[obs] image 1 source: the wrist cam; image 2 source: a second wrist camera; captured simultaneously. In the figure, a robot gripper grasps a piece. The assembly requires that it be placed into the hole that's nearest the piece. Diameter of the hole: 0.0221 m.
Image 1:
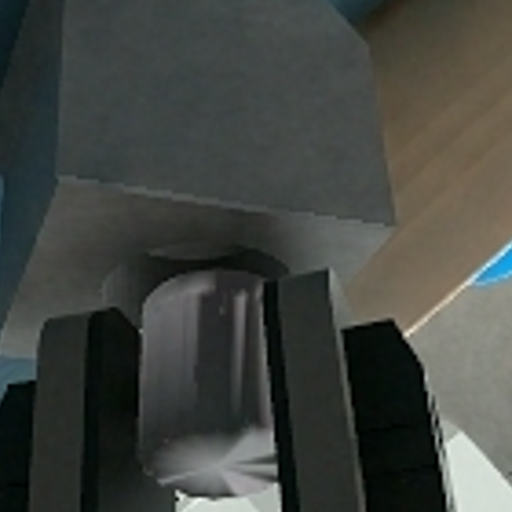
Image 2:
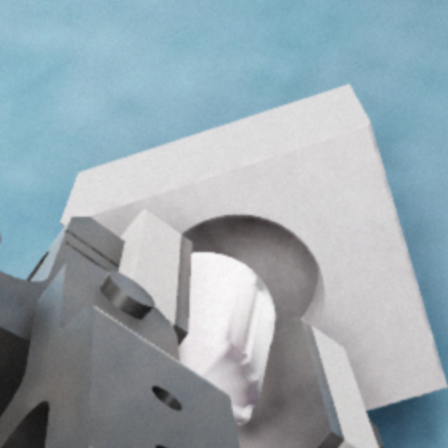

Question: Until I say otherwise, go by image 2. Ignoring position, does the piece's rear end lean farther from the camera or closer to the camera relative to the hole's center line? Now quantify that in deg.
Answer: farther, 9 degrees
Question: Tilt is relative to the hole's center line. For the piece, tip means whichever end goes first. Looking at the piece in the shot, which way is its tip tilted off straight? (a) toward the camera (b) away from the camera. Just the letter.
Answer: a
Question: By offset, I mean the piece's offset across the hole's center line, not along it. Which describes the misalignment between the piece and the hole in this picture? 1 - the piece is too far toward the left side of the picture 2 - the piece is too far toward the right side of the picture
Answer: 1
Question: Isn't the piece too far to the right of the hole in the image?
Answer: No
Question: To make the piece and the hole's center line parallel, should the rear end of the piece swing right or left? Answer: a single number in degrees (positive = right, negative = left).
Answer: 6
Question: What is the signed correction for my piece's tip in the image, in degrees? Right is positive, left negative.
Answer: -6°
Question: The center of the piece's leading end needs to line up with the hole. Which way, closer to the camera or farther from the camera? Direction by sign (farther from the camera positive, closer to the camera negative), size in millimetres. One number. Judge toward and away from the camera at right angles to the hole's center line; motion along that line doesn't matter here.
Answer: -0.2
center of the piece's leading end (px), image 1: (220, 318)
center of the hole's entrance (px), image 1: (199, 292)
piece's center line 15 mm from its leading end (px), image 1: (217, 439)
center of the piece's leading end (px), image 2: (206, 314)
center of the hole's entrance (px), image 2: (237, 298)
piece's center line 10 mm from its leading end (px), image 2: (197, 354)
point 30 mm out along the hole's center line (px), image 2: (243, 389)
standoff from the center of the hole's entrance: 5.2 mm
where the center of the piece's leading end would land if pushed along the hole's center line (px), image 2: (206, 300)
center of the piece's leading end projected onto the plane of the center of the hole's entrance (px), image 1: (218, 277)
